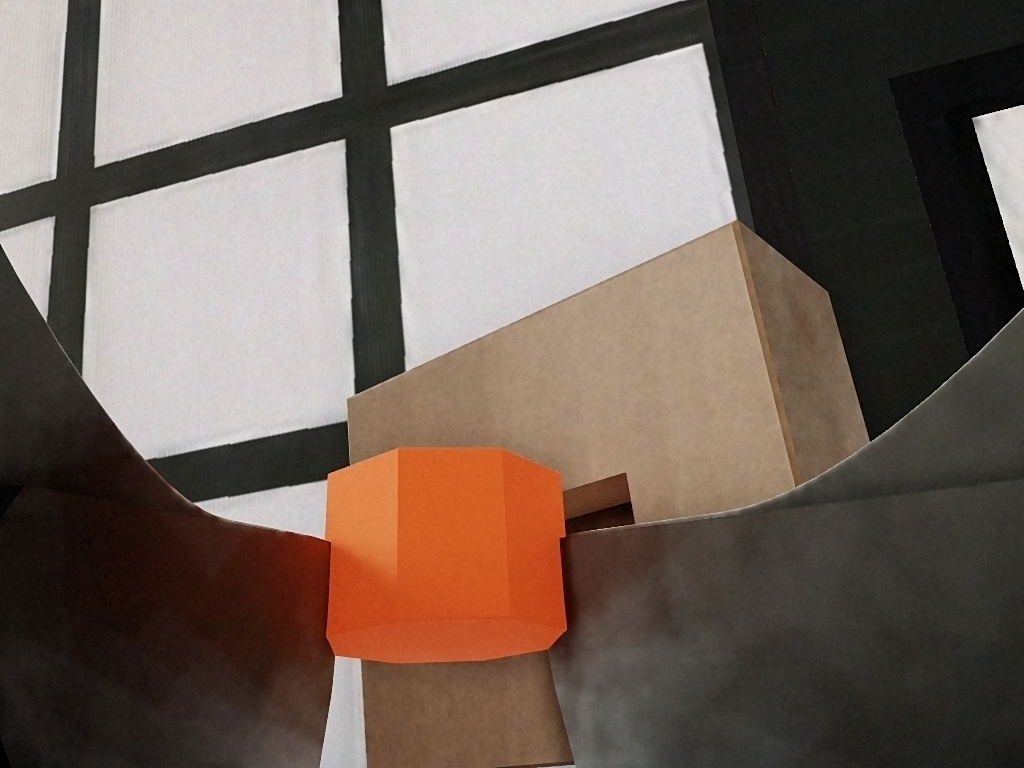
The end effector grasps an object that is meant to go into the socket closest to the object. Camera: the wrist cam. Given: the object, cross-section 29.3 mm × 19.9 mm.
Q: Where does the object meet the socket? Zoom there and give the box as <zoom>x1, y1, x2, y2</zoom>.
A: <zoom>320, 288, 800, 768</zoom>
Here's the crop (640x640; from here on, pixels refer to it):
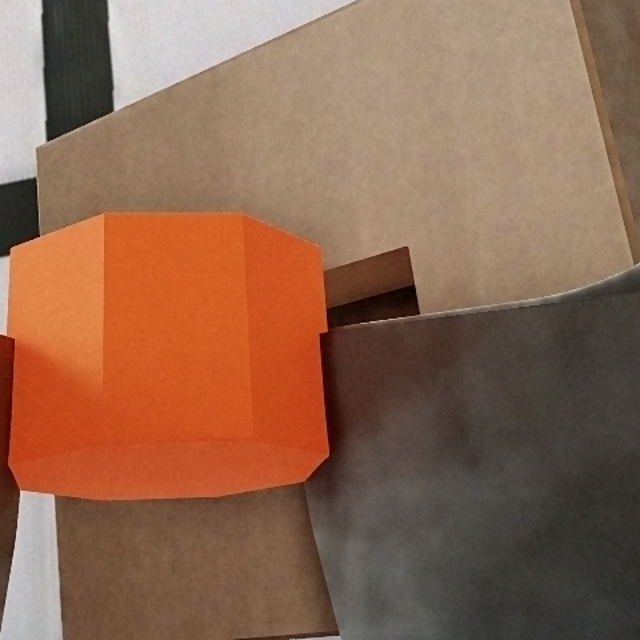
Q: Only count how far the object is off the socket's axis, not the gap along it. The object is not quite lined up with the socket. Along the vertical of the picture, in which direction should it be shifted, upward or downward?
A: Upward
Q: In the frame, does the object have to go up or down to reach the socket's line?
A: It has to go up in the frame.
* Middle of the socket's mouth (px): (310, 369)
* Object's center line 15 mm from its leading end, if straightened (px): (161, 384)
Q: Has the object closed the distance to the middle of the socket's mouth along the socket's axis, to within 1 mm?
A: No
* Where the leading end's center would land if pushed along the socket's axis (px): (319, 393)
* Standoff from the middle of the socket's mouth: 10.5 mm
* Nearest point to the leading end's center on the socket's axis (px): (250, 364)
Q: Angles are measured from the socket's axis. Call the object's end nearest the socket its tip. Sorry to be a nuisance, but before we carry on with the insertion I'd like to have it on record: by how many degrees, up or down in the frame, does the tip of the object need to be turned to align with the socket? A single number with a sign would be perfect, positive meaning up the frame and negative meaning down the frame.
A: +7°
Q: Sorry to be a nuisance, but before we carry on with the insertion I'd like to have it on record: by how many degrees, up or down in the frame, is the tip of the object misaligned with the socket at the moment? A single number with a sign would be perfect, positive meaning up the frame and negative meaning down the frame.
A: -7°
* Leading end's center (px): (260, 390)
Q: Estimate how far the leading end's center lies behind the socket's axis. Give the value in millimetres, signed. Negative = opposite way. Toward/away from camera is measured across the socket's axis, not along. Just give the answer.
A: -1.5
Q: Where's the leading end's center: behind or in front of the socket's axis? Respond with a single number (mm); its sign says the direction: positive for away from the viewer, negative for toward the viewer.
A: -1.5
